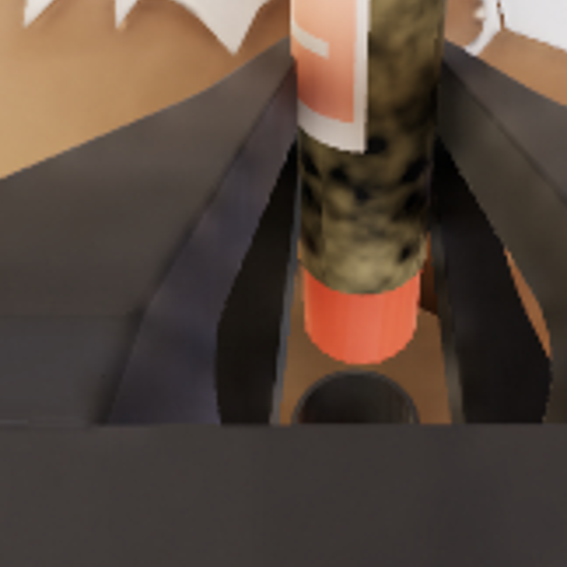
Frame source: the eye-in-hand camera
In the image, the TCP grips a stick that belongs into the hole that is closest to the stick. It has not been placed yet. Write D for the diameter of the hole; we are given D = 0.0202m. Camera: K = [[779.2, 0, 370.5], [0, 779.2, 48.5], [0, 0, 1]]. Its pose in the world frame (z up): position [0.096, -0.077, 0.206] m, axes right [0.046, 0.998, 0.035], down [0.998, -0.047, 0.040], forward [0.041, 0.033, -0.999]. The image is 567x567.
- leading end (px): (360, 319)
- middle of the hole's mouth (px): (355, 425)
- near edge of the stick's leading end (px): (359, 367)
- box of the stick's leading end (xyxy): [304, 277, 416, 367]
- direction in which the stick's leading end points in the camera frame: [-0.03, 0.86, 0.51]
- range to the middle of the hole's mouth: 15.0 cm
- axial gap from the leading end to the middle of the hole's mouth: 29.4 mm
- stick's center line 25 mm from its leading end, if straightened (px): (364, 193)
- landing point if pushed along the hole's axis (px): (357, 437)
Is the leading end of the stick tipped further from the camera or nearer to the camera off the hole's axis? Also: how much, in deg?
0 degrees
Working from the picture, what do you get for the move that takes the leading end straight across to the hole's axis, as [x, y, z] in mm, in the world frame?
[-1.1, -0.2, -2.0]
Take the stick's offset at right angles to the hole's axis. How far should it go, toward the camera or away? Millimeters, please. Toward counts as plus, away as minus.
-2.3 mm
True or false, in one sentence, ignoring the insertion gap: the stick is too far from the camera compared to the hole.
False, it is not too far from the camera.
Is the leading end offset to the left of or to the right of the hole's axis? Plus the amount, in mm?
right, 0.3 mm
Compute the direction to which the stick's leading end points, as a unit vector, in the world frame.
[0.88, -0.05, -0.47]
